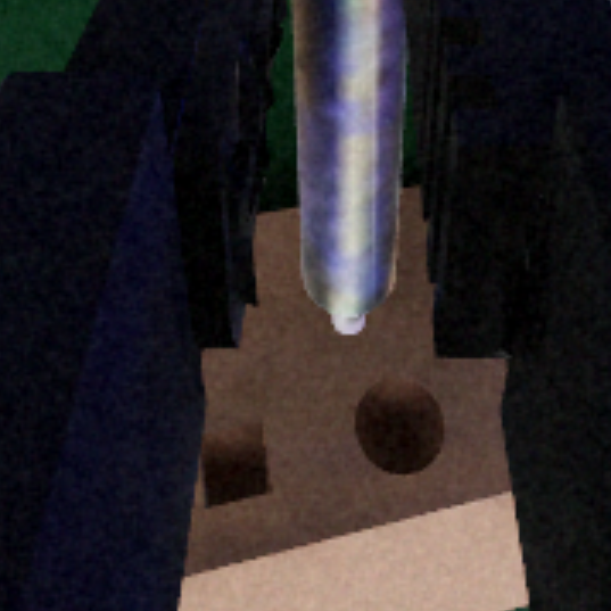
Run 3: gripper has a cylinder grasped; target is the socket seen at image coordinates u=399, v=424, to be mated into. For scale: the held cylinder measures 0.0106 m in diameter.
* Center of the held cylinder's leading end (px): [348, 324]
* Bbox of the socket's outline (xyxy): [354, 377, 444, 475]
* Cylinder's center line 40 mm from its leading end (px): [349, 82]
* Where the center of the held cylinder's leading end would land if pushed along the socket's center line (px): [344, 453]
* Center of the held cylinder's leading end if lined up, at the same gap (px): [411, 295]
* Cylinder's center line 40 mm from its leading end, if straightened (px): [356, 78]
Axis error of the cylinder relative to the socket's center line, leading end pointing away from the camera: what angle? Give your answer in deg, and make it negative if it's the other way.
+1
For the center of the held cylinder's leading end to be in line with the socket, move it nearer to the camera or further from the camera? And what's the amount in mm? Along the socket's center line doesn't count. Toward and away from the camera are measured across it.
Further, 5 mm
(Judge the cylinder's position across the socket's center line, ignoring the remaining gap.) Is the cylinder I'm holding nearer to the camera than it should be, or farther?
It's nearer than it should be.
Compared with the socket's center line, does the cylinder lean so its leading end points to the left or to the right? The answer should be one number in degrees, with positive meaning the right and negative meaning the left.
+1
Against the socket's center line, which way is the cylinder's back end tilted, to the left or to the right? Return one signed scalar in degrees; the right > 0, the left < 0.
-1
